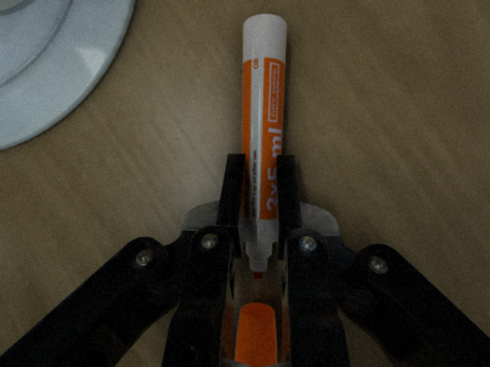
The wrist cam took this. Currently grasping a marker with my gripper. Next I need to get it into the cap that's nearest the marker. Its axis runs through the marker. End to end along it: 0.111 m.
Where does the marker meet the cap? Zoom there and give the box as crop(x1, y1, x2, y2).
crop(190, 190, 330, 330)
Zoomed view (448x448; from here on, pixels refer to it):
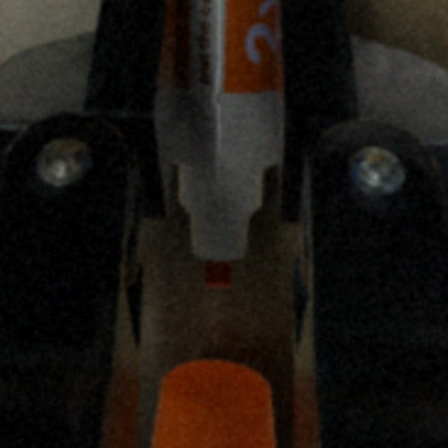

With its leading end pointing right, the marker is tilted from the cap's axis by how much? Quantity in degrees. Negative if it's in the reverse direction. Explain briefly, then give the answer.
Leading end at (217, 291)
30 mm back along its center line: (223, 77)
If it were straight, that would be at (226, 76)
The difference has a component of 2.5 px left
At about 7.25 px/mm, that's 2.5 / 7.25 = 0.3 mm
Its tail end leans asin(0.3 / 30) = 1° that way, so its leading end points right
=> +1

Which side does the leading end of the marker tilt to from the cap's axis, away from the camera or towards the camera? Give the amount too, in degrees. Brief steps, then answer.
If it were straight, the marker would be seen about 70° from end-on
It's seen about 67° from end-on
Its tail end leans 70 - 67 = 3° towards the camera, so its leading end points away from the camera
=> Away, 3°

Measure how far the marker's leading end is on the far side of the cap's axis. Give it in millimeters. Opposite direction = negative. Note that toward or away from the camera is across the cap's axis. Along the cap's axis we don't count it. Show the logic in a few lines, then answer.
Leading end at (217, 291), cap at (216, 384)
Gap along the axis ≈ 12.1 mm
Pushed straight in, it lands at (214, 377)
Its miss has a component of 6.2 px away from the camera
Scale that way ≈ 3.43 px/mm
Offset = 6.2 / 3.43 = 1.8 mm
=> +1.8
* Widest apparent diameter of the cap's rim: 94 px
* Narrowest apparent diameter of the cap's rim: 45 px
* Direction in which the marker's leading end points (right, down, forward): [-0.02, 1.00, 0.05]
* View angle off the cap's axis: 64°
